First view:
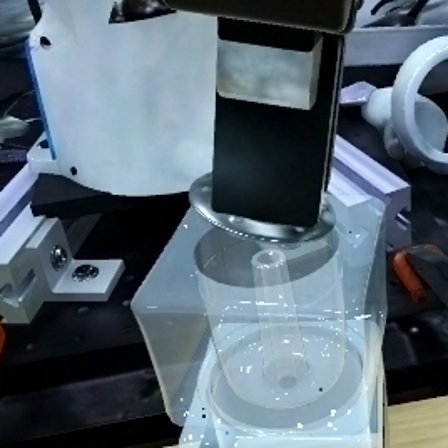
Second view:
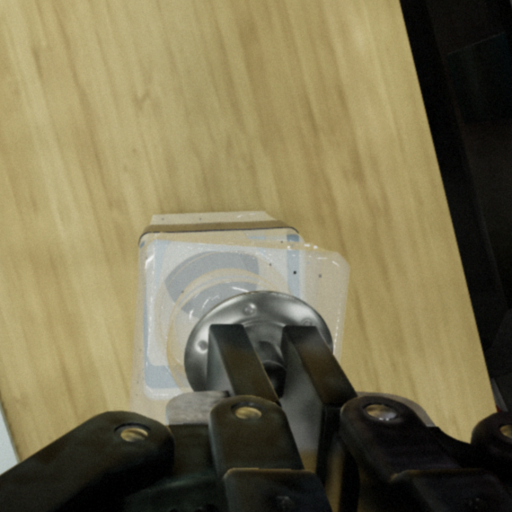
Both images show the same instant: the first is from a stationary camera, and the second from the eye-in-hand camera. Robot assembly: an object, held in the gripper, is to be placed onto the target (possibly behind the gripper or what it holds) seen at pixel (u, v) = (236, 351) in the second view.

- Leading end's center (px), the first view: (263, 206)
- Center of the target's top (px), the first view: (266, 244)
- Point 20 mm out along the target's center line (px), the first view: (253, 159)
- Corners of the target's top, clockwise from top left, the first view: (196, 191), (385, 192), (359, 314), (123, 306)
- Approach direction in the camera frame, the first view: [0.09, 0.84, 0.54]
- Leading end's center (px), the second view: (258, 356)
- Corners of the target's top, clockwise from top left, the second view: (139, 240), (352, 255), (332, 460), (126, 443)
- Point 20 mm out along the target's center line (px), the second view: (243, 374)
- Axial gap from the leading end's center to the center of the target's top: 7.0 mm
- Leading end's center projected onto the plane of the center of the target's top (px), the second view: (255, 349)
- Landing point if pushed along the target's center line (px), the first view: (267, 234)
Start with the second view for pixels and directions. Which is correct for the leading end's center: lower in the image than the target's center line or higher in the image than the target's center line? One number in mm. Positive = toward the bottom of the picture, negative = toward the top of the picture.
-0.5
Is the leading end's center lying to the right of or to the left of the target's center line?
Right
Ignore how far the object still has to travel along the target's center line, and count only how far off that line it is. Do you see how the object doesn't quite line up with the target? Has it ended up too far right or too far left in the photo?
It's ended up too far right.
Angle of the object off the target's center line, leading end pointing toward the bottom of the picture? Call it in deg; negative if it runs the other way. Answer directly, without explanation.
-18
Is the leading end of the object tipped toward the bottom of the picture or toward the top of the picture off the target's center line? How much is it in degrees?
Up, 18°
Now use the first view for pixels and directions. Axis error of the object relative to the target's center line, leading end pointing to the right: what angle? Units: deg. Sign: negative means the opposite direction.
-18
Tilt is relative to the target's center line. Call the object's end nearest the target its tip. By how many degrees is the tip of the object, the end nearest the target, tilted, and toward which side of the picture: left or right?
18° to the left
